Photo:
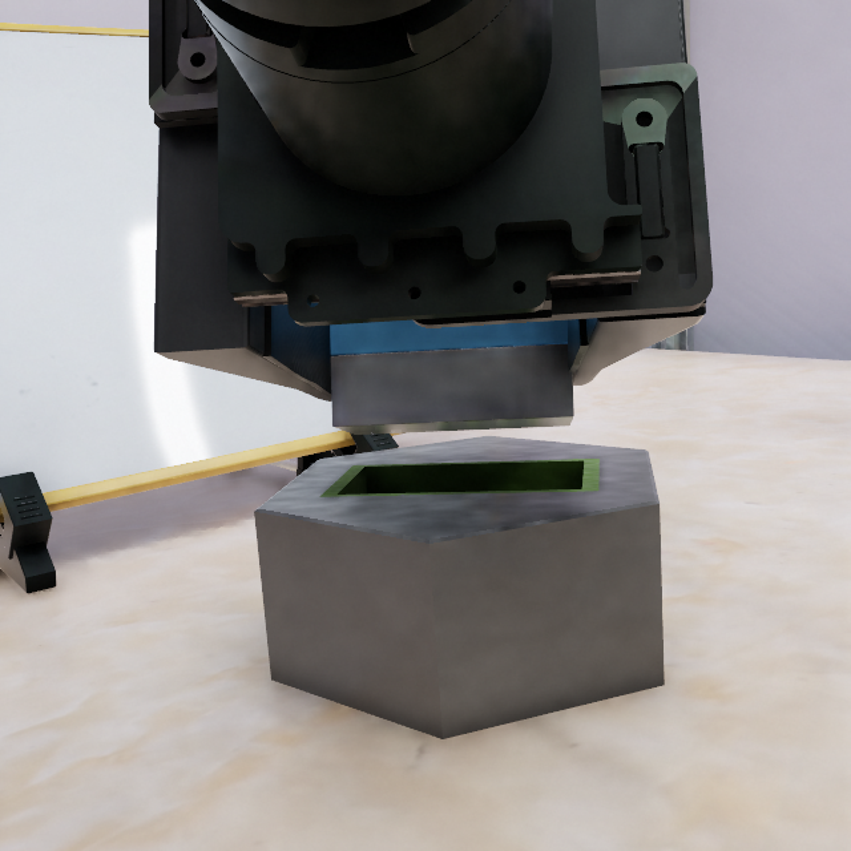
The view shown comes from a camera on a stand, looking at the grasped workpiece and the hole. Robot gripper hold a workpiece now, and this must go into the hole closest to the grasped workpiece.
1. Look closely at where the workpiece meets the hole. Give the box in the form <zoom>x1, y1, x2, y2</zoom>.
<zoom>200, 180, 690, 670</zoom>
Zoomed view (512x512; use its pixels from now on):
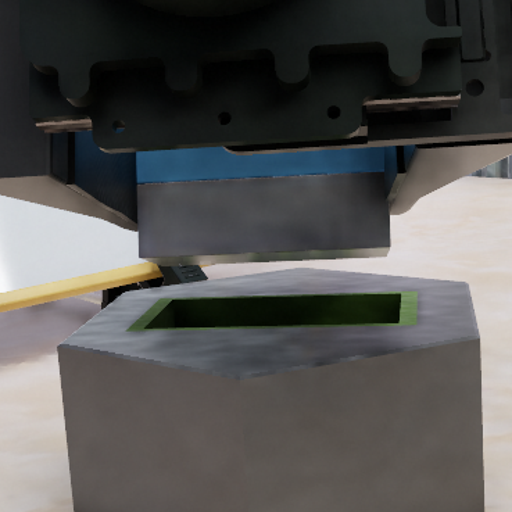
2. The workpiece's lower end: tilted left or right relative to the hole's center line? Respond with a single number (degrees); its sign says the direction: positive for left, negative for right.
1
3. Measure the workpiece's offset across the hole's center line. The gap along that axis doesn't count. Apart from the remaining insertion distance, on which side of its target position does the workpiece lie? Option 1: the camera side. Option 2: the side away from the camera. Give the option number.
2
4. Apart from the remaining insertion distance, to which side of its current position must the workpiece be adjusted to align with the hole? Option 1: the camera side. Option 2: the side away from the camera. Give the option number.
1
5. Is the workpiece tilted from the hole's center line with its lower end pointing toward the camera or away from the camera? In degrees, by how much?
toward, 15°
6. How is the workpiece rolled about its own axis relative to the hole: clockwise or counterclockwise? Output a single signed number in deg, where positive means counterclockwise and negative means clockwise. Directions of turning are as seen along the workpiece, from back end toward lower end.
4
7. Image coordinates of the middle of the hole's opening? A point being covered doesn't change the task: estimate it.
(277, 310)
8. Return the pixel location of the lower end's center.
(268, 257)
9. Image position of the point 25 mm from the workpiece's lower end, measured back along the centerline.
(264, 164)
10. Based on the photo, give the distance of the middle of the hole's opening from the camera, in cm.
27.1 cm
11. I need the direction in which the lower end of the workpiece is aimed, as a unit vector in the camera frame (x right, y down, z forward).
[0.03, 1.00, -0.08]
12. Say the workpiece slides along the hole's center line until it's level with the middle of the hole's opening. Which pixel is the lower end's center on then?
(271, 306)
